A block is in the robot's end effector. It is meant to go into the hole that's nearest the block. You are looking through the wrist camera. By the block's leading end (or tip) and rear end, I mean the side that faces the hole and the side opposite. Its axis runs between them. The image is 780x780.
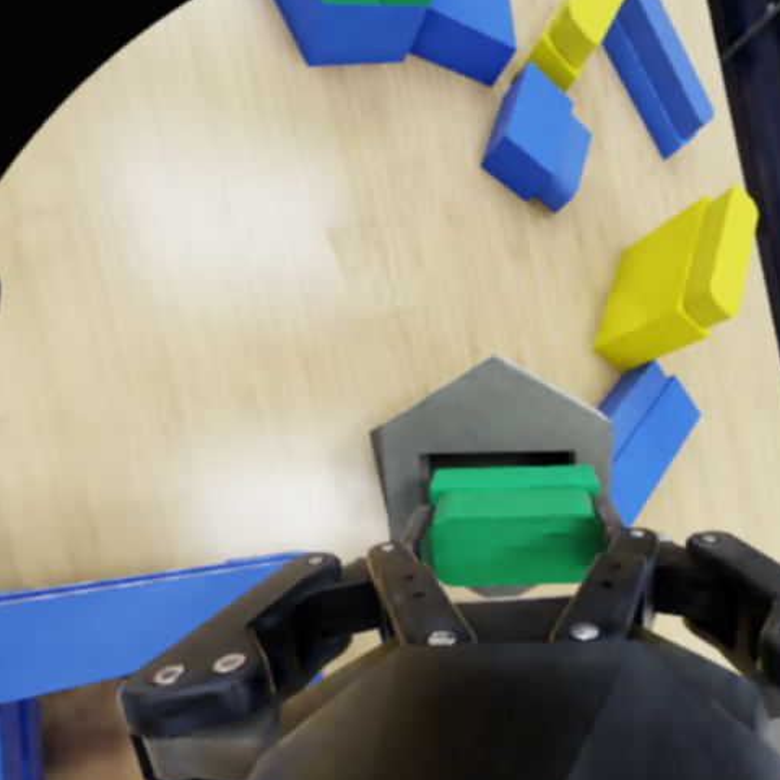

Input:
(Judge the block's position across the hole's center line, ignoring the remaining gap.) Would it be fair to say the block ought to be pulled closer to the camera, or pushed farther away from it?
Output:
pulled
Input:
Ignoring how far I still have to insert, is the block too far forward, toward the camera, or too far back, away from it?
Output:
It's too far back.
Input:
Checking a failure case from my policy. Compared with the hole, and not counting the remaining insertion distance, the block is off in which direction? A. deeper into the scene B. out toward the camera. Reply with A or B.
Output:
A
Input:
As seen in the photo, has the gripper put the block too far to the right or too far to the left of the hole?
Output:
It has put it too far to the right.
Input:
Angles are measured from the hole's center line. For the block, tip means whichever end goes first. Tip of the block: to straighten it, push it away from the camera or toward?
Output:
Away
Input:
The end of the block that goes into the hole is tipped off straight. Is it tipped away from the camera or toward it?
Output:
toward
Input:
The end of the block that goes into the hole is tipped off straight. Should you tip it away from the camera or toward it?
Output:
away
